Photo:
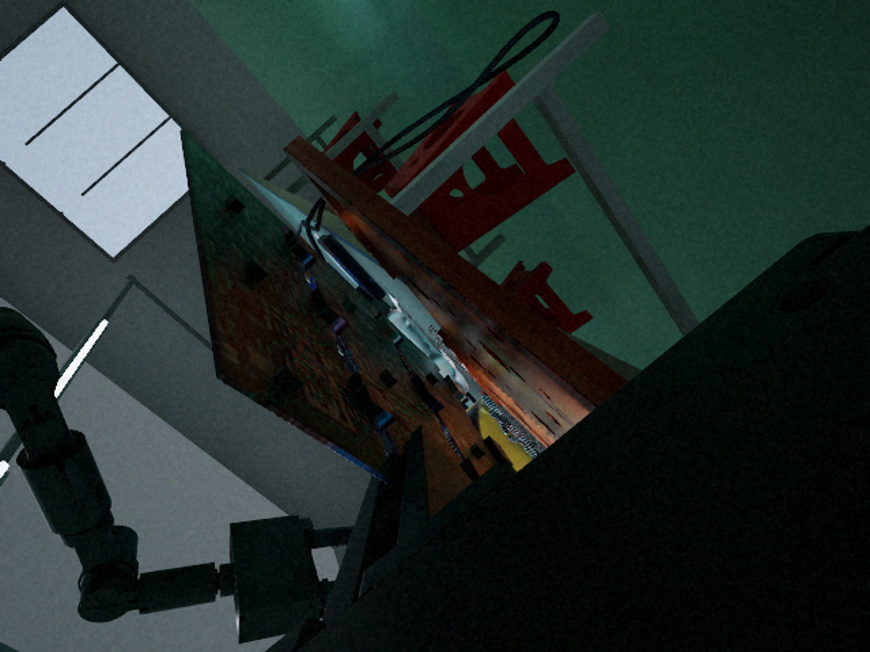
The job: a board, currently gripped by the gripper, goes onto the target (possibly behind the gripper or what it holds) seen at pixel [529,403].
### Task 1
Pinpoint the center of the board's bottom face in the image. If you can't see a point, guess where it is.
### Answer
(414, 381)
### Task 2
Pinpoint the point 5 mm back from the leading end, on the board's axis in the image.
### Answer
(404, 390)
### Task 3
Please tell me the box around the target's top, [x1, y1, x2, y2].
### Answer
[309, 167, 721, 609]
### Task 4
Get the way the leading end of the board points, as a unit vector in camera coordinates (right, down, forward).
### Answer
[0.75, -0.66, -0.08]
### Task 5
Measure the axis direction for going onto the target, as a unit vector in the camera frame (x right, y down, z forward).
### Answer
[0.72, -0.69, 0.07]
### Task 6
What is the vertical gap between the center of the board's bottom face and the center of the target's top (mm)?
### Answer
27 mm
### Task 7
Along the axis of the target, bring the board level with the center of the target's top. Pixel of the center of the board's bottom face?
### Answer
(465, 332)
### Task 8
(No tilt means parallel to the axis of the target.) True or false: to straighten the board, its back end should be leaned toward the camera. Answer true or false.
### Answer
true
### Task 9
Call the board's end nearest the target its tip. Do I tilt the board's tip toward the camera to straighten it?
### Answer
No.
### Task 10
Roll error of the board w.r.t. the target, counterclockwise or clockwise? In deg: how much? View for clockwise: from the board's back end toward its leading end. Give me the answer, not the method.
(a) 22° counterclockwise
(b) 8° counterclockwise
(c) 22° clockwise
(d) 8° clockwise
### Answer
b
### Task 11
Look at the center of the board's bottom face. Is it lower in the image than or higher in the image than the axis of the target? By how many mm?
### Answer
higher, 37 mm
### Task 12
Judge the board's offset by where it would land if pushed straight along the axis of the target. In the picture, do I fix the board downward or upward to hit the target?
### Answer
Fix it downward in the picture.
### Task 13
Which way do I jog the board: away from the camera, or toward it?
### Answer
away
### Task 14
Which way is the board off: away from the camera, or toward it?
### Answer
toward
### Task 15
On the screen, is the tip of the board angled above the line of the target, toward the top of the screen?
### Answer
No
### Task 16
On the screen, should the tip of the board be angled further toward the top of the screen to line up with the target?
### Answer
Yes
